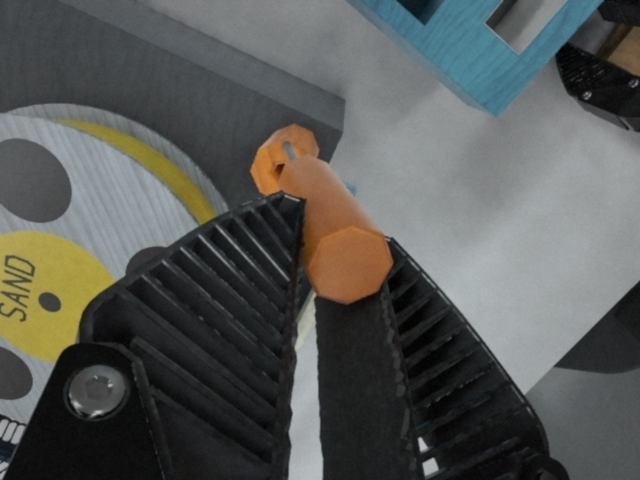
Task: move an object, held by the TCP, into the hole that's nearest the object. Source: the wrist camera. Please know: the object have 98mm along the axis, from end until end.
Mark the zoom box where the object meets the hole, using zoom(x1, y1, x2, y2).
zoom(220, 80, 340, 200)
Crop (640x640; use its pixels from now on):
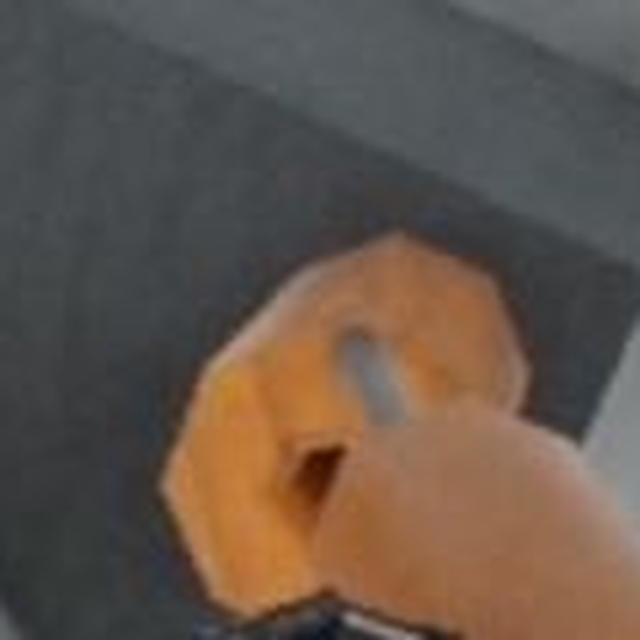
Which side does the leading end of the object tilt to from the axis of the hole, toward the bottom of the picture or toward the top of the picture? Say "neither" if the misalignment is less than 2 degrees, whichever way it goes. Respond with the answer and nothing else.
neither
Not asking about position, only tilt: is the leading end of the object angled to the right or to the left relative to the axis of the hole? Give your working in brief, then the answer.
Leading end at x=352, y=346
50 mm back along its center line: x=461, y=553
If it were straight, that would be at x=215, y=541
The difference has a component of 241.5 px to the right
At about 20.26 px/mm, that's 241.5 / 20.26 = 11.9 mm
Its back end leans asin(11.9 / 50) = 14° that way, so its leading end points to the left
Answer: Left
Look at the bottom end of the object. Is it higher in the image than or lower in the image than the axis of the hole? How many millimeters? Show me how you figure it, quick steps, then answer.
Leading end at x=352, y=346, hole at x=325, y=491
Gap along the axis ≈ 2.8 mm
Pushed straight in, it lands at x=358, y=338
Its miss has a component of 152.7 px toward the top of the picture
Scale that way ≈ 14.02 px/mm
Offset = 152.7 / 14.02 = 10.9 mm
Answer: Higher, 10.9 mm
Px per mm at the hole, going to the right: 13.8
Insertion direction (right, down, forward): [0.06, -0.39, 0.92]
